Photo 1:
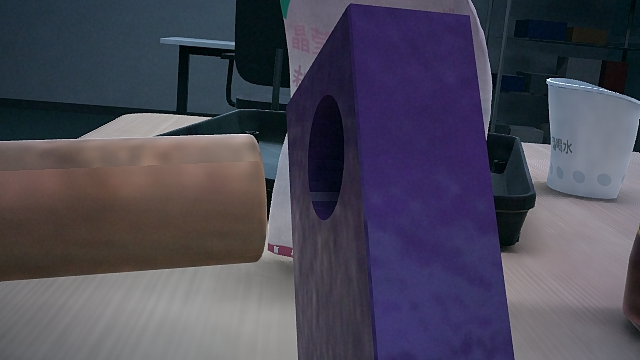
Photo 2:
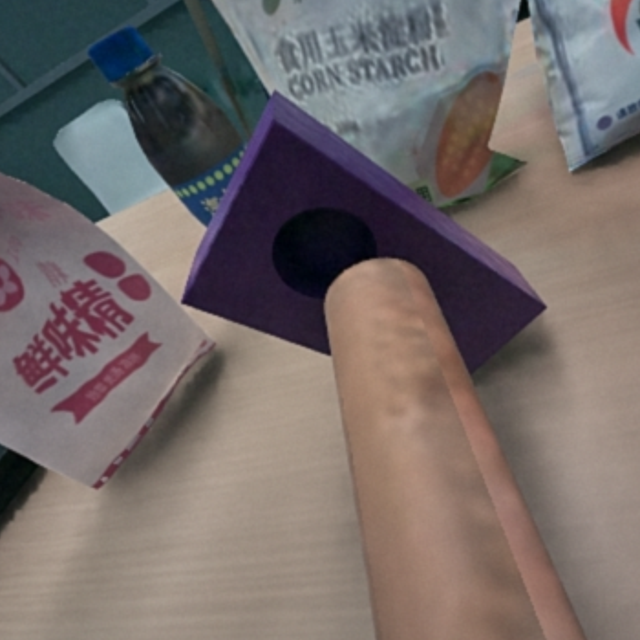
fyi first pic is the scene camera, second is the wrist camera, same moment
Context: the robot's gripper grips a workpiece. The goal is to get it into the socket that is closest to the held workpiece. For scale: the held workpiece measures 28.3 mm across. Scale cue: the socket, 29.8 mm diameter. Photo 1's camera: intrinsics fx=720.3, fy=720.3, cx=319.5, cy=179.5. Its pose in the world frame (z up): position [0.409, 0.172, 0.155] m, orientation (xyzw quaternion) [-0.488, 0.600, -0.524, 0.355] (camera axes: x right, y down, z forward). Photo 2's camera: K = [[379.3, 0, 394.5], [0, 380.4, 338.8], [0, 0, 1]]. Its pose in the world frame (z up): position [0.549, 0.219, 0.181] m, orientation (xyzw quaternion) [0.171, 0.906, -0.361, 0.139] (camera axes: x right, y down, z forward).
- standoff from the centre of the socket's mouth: 17.8 mm
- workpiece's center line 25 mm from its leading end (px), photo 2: (399, 374)
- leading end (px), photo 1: (256, 197)
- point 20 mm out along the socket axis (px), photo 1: (241, 154)
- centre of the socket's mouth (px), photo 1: (324, 157)
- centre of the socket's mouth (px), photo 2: (326, 257)
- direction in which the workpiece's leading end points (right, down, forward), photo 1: [0.97, -0.05, 0.25]
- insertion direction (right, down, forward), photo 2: [-0.21, -0.68, 0.70]
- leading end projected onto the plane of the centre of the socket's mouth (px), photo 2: (366, 263)

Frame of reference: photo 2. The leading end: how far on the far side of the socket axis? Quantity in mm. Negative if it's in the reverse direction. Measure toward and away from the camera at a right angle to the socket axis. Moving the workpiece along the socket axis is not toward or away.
5.0

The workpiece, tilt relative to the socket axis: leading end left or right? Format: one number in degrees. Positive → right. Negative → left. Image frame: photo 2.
-1

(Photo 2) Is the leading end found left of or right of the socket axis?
right

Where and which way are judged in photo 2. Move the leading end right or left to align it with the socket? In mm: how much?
11.2 mm left
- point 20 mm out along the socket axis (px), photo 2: (332, 299)
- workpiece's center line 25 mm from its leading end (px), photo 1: (139, 203)
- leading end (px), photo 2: (377, 299)

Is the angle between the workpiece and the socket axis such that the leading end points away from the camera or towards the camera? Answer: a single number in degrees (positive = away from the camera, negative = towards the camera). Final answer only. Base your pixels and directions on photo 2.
-4

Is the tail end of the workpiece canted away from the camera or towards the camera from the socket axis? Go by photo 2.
away
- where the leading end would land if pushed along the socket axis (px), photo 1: (332, 199)

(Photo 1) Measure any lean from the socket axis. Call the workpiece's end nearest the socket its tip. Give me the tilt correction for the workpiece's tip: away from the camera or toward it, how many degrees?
Away from the camera, 2°

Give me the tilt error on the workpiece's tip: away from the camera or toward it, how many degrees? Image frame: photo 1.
Toward the camera, 2°
